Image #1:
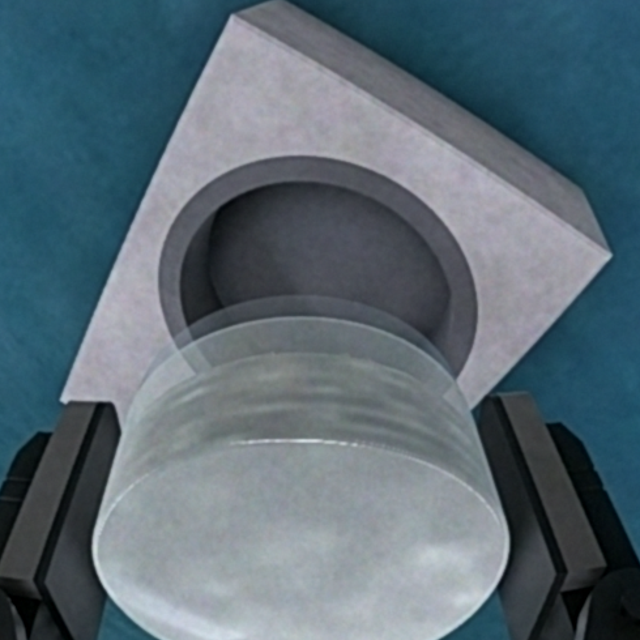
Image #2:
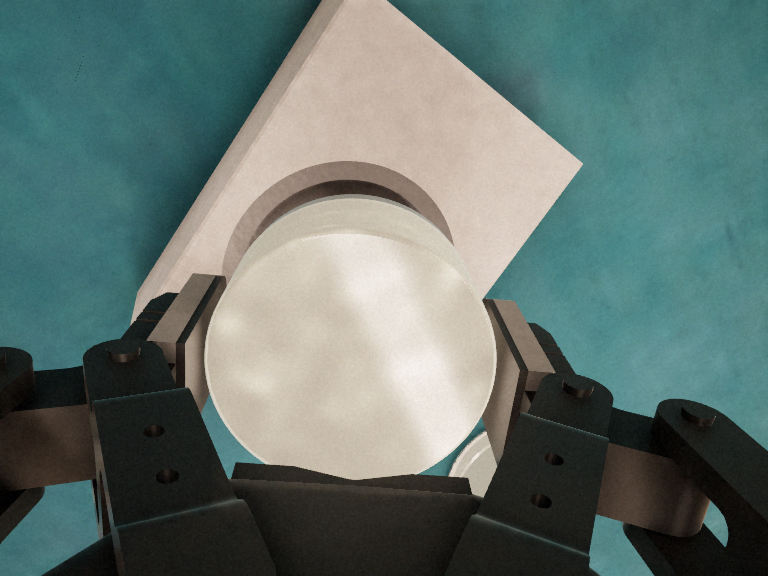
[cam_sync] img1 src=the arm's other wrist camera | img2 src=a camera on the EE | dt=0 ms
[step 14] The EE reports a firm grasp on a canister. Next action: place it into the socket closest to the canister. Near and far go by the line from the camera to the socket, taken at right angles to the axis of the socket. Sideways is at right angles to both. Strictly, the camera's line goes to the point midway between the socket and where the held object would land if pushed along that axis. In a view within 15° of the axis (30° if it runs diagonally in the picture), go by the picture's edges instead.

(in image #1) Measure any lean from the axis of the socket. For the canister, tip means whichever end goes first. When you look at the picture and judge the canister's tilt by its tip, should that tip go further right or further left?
The tip should go further right.

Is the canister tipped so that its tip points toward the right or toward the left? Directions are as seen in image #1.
Its tip points toward the left.

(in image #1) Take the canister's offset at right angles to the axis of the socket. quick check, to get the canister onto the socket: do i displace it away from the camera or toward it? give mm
toward the camera, 3 mm

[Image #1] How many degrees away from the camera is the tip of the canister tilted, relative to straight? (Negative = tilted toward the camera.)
3°

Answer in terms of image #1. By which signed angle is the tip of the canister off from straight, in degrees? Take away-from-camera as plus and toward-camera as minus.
+3°

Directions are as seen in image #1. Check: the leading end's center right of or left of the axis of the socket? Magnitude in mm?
6 mm right

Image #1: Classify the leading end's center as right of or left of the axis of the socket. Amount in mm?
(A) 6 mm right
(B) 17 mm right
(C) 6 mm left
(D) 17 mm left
A
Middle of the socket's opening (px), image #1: [311, 313]
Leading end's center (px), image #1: [299, 436]
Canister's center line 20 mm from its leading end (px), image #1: [300, 527]
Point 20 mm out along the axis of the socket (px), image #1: [288, 371]
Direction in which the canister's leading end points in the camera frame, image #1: [-0.01, -0.45, 0.89]
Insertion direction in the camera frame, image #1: [0.21, -0.44, 0.87]
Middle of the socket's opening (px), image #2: [343, 279]
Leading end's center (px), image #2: [353, 309]
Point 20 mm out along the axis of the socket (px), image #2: [359, 307]
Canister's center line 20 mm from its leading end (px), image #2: [352, 346]
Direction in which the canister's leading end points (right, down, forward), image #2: [-0.03, -0.36, 0.93]
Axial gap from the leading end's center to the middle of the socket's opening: 32 mm
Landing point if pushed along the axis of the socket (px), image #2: [329, 264]
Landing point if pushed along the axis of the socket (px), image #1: [332, 333]

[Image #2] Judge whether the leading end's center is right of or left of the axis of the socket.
Left

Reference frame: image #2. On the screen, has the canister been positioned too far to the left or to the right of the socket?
It has been positioned too far to the left.
